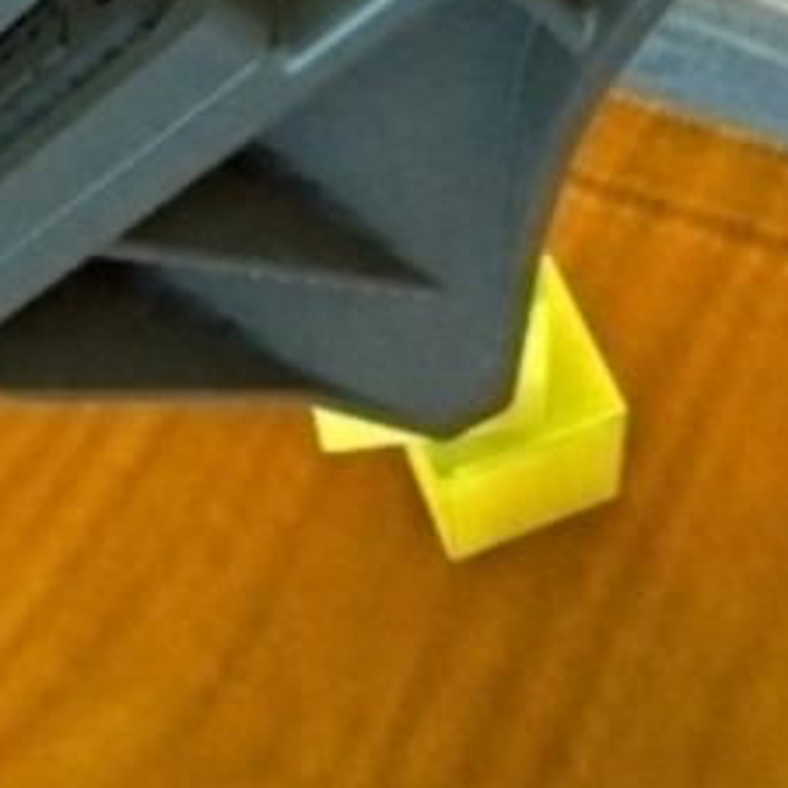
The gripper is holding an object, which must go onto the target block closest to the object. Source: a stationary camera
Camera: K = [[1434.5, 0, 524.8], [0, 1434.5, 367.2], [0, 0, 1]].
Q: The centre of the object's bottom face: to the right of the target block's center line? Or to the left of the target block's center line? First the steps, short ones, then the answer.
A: Bottom at (428, 353), target block at (496, 361)
Gap along the axis ≈ 6.4 mm
Pushed straight on, it lands at (431, 375)
Its miss has a component of 66.3 px left
Scale that way ≈ 6.99 px/mm
Offset = 66.3 / 6.99 = 9.5 mm
Answer: left
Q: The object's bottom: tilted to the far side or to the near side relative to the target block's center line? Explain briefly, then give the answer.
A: If it were straight, the object would be seen about 30° from end-on
It's seen about 34° from end-on
Its top leans 34 - 30 = 4° to the far side, so its bottom points to the near side
Answer: near side
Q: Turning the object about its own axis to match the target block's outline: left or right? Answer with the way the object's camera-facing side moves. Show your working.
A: Across its bottom, its midline runs from (317, 366) to (538, 340)
Matched to the target block, that would run from (322, 390) to (531, 317)
So it's rolled about 15° left
Answer: right
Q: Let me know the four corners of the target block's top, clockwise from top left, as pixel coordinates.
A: (366, 314), (549, 249), (632, 411), (439, 485)
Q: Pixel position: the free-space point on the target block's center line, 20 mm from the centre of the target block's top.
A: (492, 287)
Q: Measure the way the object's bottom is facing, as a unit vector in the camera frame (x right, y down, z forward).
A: [0.01, 0.55, 0.83]
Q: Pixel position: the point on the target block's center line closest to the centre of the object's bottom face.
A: (495, 339)
